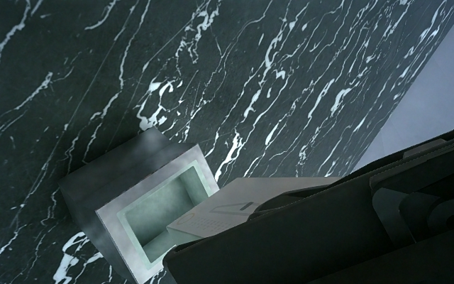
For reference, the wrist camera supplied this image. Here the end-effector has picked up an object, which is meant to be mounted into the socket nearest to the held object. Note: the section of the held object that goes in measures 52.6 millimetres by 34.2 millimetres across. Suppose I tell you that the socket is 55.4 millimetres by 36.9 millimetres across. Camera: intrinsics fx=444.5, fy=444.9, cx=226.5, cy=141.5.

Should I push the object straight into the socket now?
No. Swing the object's tail end 10° further from the camera, pivoting on its leading end. Move the object 10 mm nearer to the camera. Then guide it straight in.
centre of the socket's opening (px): (172, 213)
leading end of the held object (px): (216, 225)
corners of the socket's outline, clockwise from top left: (122, 213), (193, 165), (216, 212), (150, 263)
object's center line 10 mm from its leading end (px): (224, 227)
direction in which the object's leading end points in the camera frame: [-0.44, 0.07, 0.90]
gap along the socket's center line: 35 mm
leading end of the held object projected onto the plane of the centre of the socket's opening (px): (186, 217)
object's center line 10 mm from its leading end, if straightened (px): (226, 228)
